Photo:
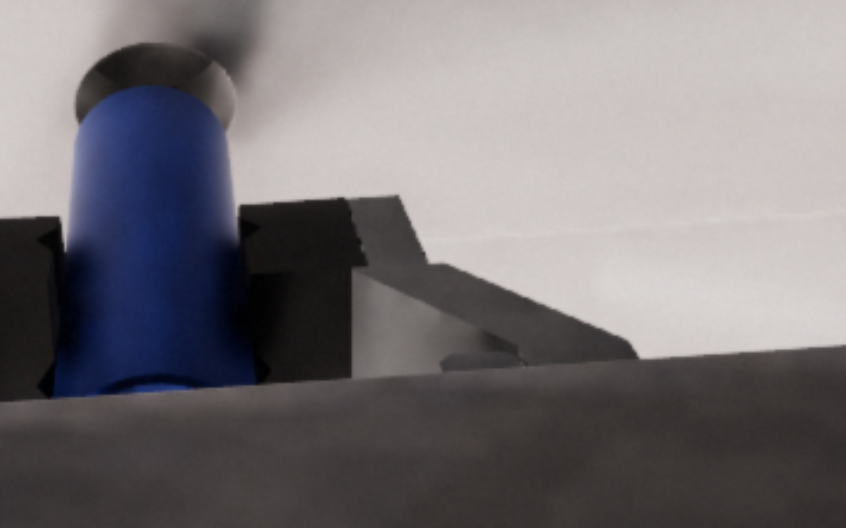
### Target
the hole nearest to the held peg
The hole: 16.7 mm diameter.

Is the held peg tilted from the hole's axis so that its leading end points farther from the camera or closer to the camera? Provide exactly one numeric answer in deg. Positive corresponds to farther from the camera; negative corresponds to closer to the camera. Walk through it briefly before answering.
If it were straight, the held peg would be seen about 41° from end-on
It's seen about 28° from end-on
Its tail end leans 41 - 28 = 13° closer to the camera, so its leading end points farther from the camera
Answer: 13
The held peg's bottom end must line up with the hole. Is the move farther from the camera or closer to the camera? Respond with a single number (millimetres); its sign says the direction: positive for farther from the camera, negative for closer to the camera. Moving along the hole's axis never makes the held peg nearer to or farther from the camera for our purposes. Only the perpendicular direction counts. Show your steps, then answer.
Leading end at (151, 152), hole at (156, 106)
Gap along the axis ≈ 5.6 mm
Pushed straight in, it lands at (149, 118)
Its miss has a component of 11.2 px farther from the camera
Scale that way ≈ 7.23 px/mm
Offset = 11.2 / 7.23 = 1.5 mm
Answer: -1.5
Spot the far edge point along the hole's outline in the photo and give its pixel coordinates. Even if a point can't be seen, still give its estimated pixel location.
(160, 165)
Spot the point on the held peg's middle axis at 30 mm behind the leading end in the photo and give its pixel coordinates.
(154, 317)
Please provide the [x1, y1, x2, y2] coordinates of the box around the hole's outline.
[76, 43, 234, 165]
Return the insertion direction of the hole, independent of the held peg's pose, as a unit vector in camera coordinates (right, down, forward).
[-0.15, -0.67, 0.72]
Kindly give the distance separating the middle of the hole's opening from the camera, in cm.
15.4 cm
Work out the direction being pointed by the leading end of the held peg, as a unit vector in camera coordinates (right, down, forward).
[-0.14, -0.50, 0.85]
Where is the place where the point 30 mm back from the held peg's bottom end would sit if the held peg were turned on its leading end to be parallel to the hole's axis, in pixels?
(165, 372)
